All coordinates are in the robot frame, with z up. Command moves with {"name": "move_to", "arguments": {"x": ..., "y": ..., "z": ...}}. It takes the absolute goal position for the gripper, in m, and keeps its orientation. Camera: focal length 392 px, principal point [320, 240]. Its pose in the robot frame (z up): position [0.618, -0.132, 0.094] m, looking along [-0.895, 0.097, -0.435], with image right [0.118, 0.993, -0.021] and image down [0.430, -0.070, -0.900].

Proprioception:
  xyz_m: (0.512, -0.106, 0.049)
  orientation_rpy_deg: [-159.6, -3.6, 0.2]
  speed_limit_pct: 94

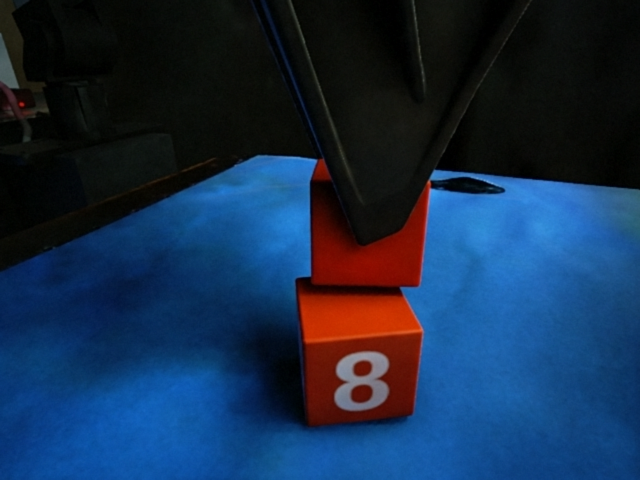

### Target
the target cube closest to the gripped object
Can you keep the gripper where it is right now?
{"name": "move_to", "arguments": {"x": 0.512, "y": -0.106, "z": 0.049}}

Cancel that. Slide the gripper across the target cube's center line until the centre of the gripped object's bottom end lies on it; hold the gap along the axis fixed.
{"name": "move_to", "arguments": {"x": 0.528, "y": -0.112, "z": 0.049}}
